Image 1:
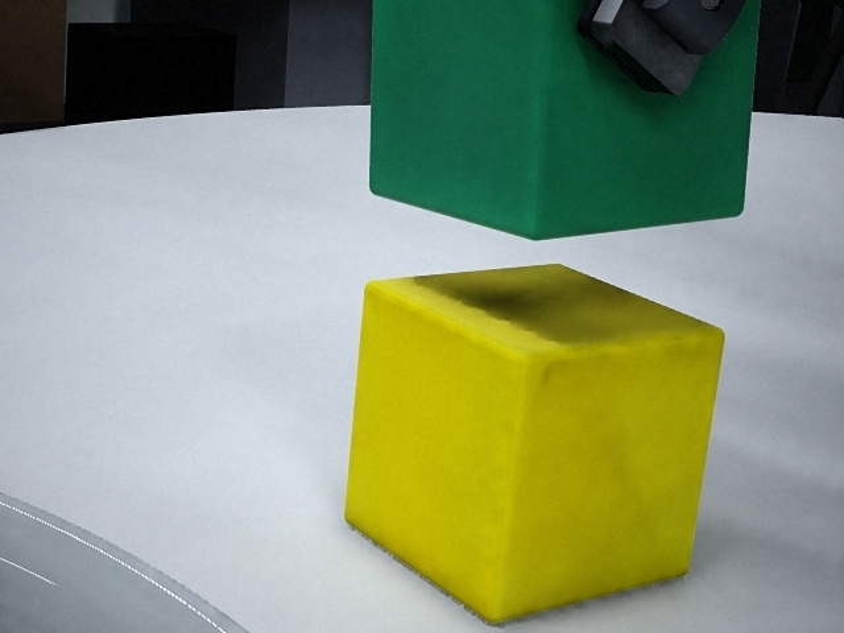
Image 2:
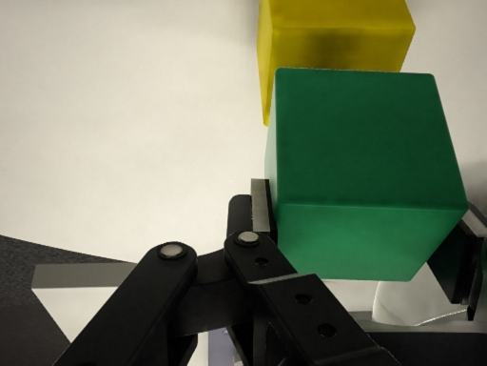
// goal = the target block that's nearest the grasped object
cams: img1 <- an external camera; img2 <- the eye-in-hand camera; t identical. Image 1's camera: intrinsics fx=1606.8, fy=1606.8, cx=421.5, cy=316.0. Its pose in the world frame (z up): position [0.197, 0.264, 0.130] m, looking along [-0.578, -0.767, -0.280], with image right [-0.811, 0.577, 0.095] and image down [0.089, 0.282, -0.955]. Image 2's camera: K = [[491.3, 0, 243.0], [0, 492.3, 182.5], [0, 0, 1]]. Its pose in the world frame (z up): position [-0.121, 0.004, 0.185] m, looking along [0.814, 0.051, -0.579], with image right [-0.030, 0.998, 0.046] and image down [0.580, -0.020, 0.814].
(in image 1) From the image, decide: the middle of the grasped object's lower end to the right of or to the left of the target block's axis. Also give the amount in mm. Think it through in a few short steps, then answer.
Leading end at [552, 206], target block at [543, 303]
Gap along the axis ≈ 18.3 mm
Pushed straight on, it lands at [541, 302]
Its miss has a component of 2.3 px to the left
Scale that way ≈ 5.38 px/mm
Offset = 2.3 / 5.38 = 0.4 mm
Answer: Left, 0.4 mm
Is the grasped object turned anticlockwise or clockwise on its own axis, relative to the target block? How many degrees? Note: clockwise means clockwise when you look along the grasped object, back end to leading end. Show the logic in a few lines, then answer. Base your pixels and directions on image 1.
Across its leading end, its midline runs from [443, 218] to [651, 196]
Matched to the target block, that would run from [443, 218] to [651, 196]
So it's rolled about 0°
Answer: 0 degrees
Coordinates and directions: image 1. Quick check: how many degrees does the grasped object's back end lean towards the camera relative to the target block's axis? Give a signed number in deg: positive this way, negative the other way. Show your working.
Leading end at [552, 206]
30 mm back along its center line: [561, 41]
If it were straight, that would be at [572, 42]
The difference has a component of 0.5 px further from the camera
At about 0.61 px/mm, that's 0.5 / 0.61 = 0.8 mm
Its back end leans asin(0.8 / 30) = 2° that way, so its leading end points nearer to the camera
Answer: -2
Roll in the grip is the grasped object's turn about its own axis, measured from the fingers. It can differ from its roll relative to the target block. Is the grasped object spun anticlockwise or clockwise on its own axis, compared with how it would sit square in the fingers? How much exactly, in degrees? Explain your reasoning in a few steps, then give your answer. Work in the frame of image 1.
Across its leading end, its midline runs from [443, 218] to [651, 196]
Square in the fingers, that would run from [445, 218] to [650, 196]
So it's rolled about 1° clockwise
Answer: Clockwise, 1 degree
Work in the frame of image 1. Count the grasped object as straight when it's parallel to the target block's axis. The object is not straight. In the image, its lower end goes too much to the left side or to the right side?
right
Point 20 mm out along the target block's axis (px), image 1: [555, 198]
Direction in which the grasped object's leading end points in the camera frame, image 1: [-0.03, 0.97, 0.25]
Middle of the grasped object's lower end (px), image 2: [339, 120]
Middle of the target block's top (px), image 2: [333, 83]
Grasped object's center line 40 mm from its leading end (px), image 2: [351, 220]
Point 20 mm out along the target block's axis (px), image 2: [341, 123]
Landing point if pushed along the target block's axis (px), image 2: [331, 84]
